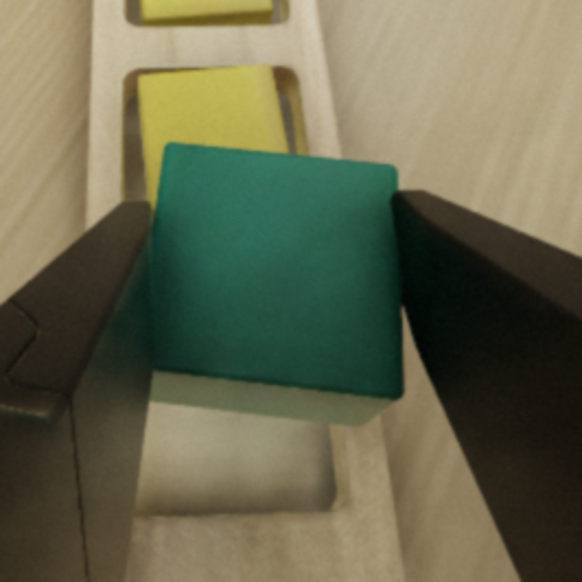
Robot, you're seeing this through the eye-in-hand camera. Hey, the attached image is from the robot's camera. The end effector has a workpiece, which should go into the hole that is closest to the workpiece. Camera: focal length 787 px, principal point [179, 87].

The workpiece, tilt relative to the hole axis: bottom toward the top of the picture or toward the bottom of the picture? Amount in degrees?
0 degrees
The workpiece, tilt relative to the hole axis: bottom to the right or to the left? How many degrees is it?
1 degree right
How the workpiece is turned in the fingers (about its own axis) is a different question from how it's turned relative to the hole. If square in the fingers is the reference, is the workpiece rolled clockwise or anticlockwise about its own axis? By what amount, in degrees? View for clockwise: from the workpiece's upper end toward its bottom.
9 degrees clockwise
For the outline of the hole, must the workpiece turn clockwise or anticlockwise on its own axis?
Anticlockwise
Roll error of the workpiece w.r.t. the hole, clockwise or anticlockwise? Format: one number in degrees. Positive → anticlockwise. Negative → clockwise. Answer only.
-8
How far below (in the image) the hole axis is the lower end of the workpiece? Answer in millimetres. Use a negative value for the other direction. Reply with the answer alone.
-8.2
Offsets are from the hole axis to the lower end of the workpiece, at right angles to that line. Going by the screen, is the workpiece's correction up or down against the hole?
The correction is down on the screen.
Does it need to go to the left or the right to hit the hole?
left
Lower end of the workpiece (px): [259, 309]
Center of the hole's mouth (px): [229, 392]
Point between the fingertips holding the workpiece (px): [260, 232]
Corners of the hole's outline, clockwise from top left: [120, 288], [325, 282], [354, 511], [118, 519]
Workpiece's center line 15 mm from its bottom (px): [268, 280]
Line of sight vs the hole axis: 11 degrees
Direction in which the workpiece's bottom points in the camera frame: [0.00, 0.52, 0.86]
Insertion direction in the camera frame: [-0.02, 0.51, 0.86]
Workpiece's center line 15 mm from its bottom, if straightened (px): [270, 280]
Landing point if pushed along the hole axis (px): [245, 346]
